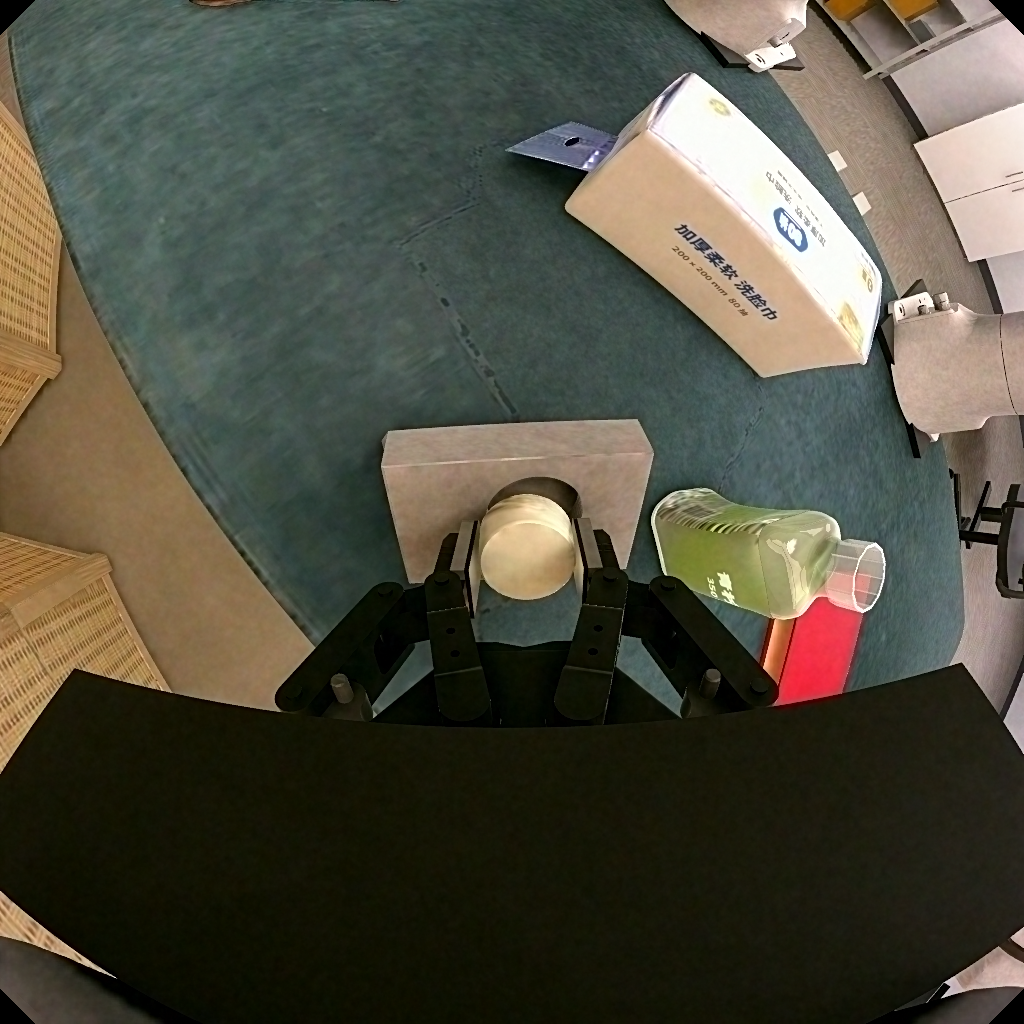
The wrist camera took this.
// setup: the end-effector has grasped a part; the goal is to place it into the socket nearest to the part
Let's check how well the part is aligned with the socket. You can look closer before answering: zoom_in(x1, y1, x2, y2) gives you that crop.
zoom_in(400, 430, 610, 640)
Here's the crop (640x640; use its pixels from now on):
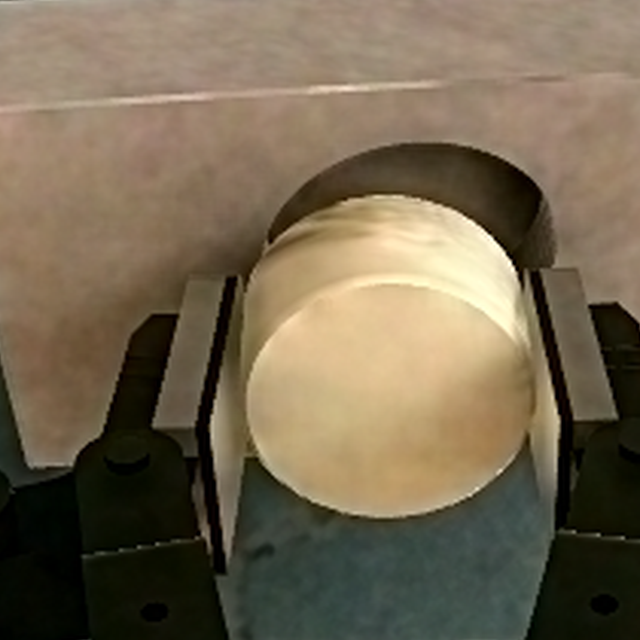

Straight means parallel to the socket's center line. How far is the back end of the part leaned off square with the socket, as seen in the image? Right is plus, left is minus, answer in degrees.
-2°

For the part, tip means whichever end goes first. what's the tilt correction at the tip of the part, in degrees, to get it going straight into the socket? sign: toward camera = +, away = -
+15°

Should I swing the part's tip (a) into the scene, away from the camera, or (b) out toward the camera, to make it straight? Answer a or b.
b
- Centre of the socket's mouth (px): (411, 257)
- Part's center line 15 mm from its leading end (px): (387, 384)
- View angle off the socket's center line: 44 degrees
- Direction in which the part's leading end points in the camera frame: [-0.01, -0.48, 0.87]
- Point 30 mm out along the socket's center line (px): (438, 419)
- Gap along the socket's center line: 12.1 mm
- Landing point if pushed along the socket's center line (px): (374, 261)
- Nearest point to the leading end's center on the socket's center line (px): (421, 318)
